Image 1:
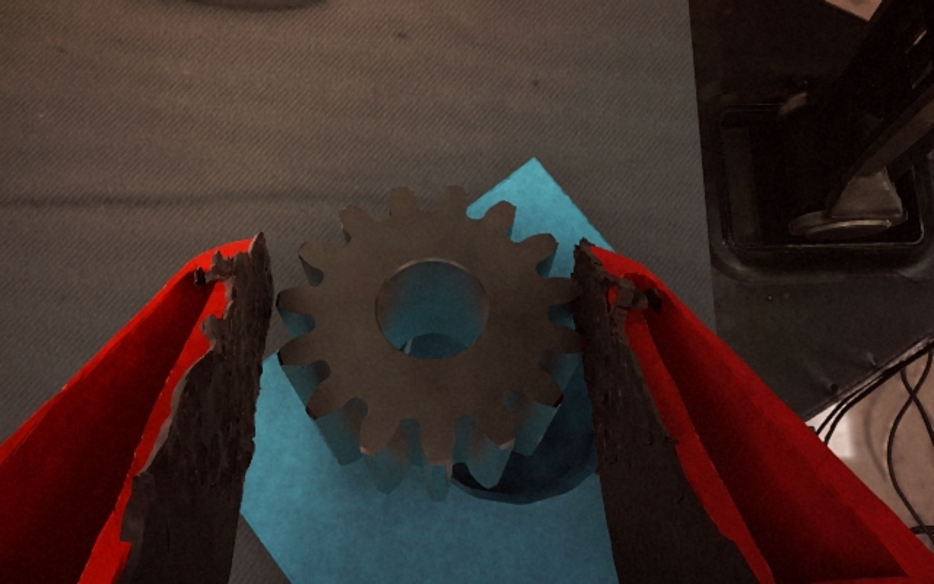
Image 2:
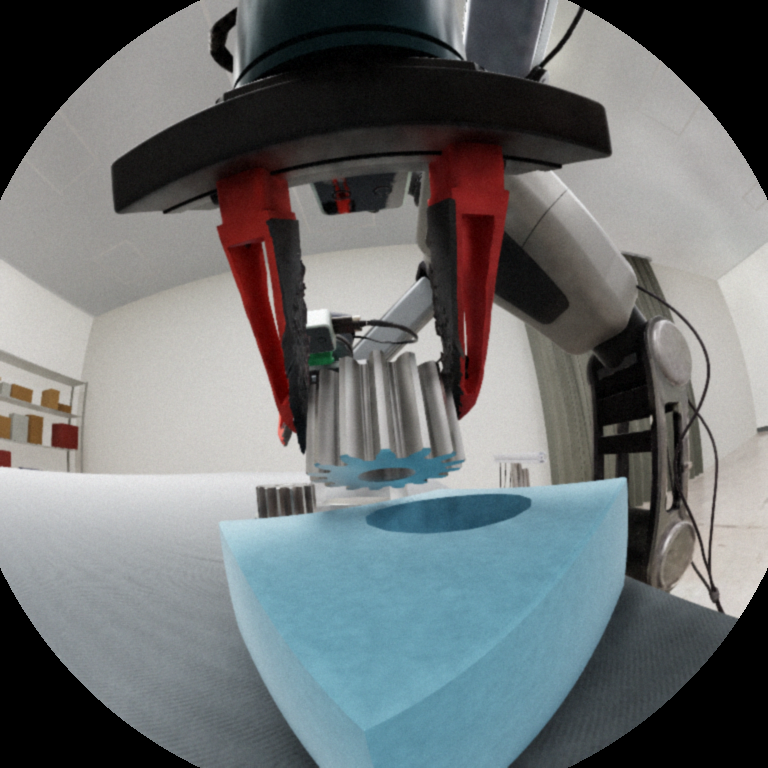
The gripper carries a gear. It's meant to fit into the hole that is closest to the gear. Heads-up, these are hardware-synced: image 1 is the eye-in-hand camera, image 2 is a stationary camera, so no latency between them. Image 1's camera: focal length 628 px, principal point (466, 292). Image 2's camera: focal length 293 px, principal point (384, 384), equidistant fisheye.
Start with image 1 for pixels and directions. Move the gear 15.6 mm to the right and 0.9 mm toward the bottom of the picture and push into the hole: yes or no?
No. Tilt the gear's rear end 17 degrees toward the bottom of the picture, pivoting on its leading end. Then make that move, and guide it straight in.

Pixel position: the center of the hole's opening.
(515, 382)

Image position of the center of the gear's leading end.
(433, 373)

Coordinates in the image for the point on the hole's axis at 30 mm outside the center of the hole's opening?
(542, 372)

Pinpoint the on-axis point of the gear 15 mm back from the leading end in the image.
(432, 338)

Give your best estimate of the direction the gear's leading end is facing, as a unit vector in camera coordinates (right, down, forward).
[-0.04, 0.47, 0.88]

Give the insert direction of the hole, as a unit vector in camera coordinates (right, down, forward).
[-0.06, 0.19, 0.98]

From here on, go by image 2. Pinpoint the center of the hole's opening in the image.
(448, 509)

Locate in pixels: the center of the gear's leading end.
(386, 475)

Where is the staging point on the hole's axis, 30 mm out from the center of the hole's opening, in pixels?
(437, 399)

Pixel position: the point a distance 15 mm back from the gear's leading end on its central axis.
(382, 424)

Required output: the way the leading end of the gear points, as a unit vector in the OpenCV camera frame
[0.08, 0.85, -0.52]

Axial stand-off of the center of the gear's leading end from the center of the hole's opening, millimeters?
11.0 mm

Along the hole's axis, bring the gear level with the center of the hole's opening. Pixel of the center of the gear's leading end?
(390, 515)

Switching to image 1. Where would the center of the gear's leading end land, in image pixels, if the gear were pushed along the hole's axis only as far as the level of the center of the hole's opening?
(433, 377)

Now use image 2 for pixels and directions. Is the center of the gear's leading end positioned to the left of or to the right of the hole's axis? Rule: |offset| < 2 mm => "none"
Left

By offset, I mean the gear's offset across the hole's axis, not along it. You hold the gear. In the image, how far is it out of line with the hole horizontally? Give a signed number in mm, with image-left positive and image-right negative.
+15.6 mm
